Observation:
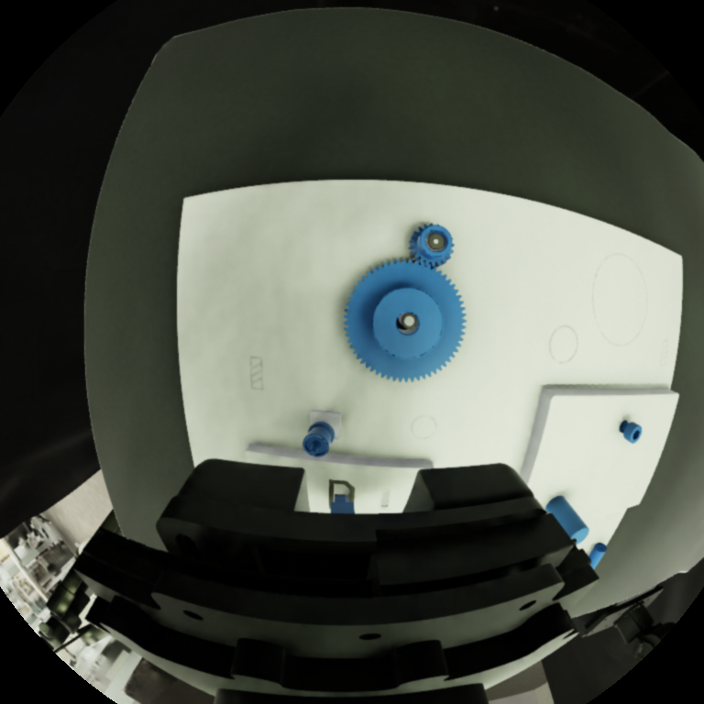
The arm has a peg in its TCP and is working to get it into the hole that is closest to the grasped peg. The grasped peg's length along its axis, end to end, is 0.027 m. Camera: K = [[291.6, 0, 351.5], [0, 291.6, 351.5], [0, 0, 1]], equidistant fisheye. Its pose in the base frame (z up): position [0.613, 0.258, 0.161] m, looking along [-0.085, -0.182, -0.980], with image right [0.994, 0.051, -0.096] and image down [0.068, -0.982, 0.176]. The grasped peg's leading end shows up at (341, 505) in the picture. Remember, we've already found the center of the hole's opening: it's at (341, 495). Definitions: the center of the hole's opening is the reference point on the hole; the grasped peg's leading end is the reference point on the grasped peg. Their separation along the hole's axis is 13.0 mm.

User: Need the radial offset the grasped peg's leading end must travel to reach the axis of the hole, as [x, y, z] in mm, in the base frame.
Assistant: [-1.5, -3.2, 0.0]
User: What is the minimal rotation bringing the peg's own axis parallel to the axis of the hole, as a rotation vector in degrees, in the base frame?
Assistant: [2, -8, 0]
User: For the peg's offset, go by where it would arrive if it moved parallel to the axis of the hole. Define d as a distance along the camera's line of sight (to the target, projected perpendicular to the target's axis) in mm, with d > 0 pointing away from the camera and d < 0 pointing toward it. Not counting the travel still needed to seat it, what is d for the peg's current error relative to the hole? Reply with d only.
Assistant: -3.4
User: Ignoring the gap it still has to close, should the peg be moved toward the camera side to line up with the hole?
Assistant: No
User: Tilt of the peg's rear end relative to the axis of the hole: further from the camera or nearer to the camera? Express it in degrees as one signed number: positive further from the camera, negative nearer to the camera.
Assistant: -2.7
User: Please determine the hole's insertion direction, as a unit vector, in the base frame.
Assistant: [0.00, 0.00, -1.00]
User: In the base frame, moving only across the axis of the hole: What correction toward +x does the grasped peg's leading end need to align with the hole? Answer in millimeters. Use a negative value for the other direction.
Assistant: -1.5
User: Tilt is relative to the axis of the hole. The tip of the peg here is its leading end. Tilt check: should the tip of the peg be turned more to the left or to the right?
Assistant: right
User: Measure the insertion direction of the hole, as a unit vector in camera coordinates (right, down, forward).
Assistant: [0.10, -0.18, 0.98]
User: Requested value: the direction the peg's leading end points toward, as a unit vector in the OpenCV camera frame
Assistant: [-0.04, -0.15, 0.99]
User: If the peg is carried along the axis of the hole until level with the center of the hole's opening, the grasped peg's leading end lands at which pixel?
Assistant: (344, 492)
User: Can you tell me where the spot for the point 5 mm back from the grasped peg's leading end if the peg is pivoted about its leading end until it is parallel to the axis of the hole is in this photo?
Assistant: (340, 510)
